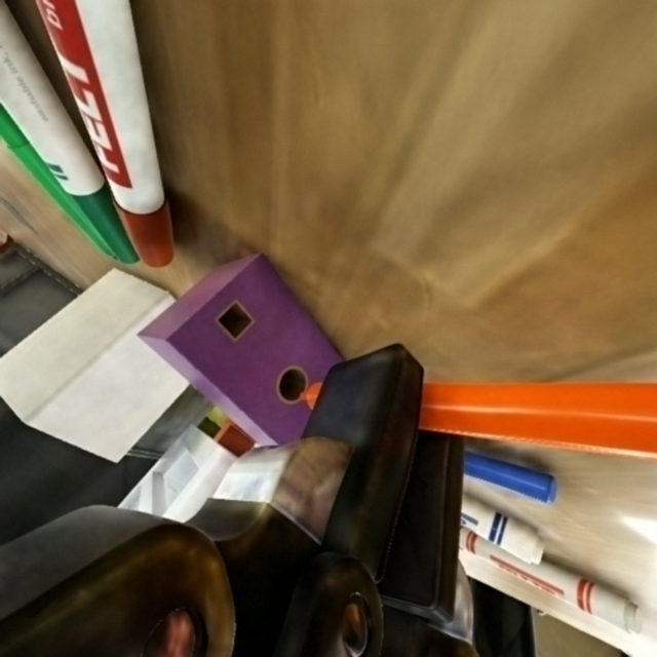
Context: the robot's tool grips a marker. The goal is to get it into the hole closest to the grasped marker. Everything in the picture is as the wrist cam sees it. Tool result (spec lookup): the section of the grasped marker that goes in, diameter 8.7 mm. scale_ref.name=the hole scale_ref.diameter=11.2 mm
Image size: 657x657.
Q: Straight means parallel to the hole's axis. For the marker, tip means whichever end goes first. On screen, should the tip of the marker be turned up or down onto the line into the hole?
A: up
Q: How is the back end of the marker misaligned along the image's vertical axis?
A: Tilted up
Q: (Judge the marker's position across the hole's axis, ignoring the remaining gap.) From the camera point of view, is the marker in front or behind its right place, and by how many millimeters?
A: In front, 2.1 mm
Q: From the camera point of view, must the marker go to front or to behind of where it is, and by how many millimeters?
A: To behind, 2.1 mm
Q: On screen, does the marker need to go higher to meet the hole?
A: Yes
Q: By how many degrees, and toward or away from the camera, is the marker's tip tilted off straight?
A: 6.7 degrees, away from the camera.
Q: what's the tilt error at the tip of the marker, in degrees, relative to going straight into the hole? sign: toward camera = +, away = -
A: -6.7°
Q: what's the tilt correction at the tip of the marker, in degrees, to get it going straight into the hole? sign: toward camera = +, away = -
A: +6.7°
